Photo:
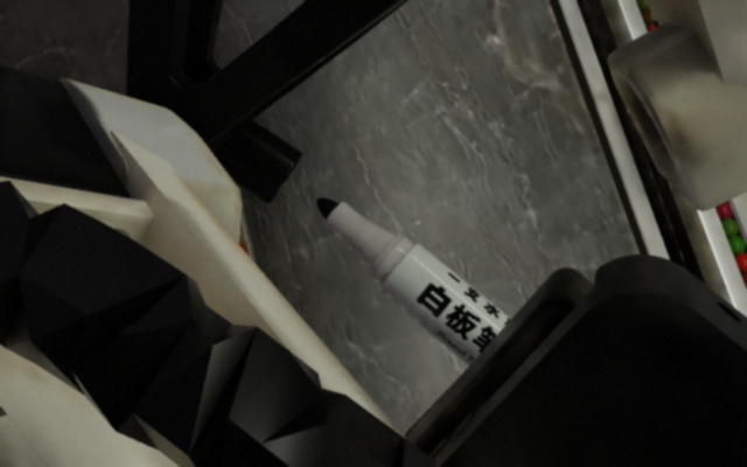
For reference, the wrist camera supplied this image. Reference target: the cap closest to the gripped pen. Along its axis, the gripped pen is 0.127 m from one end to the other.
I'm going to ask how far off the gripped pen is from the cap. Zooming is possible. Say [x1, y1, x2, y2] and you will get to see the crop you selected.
[220, 80, 440, 300]
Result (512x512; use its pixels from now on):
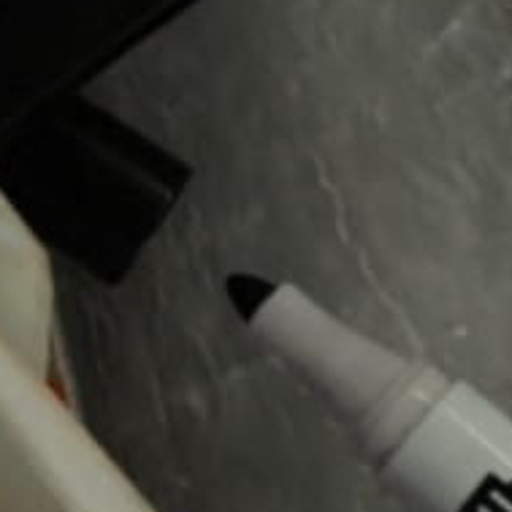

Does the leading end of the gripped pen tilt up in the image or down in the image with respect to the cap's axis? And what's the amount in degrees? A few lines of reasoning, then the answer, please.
Leading end at (228, 276)
30 mm back along its center line: (466, 475)
If it were straight, that would be at (480, 445)
The difference has a component of 32.2 px down in the image
At about 10.3 px/mm, that's 32.2 / 10.3 = 3.1 mm
Its tail end leans asin(3.1 / 30) = 6° that way, so its leading end points up in the image
Answer: up, 6°

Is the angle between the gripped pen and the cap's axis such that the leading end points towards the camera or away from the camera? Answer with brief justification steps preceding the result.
If it were straight, the gripped pen would be seen about 91° from end-on
It's seen about 79° from end-on
Its tail end leans 91 - 79 = 12° towards the camera, so its leading end points away from the camera
Answer: away

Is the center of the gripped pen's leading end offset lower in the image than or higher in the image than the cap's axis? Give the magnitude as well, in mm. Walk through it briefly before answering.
Leading end at (228, 276), cap at (153, 231)
Gap along the axis ≈ 8.3 mm
Pushed straight in, it lands at (156, 229)
Its miss has a component of 3.0 px up in the image
Scale that way ≈ 10.45 px/mm
Offset = 3.0 / 10.45 = 0.3 mm
Answer: higher, 0.3 mm

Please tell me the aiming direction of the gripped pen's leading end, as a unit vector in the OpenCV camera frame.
[-0.77, -0.63, 0.11]

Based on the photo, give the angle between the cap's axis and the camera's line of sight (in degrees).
88°
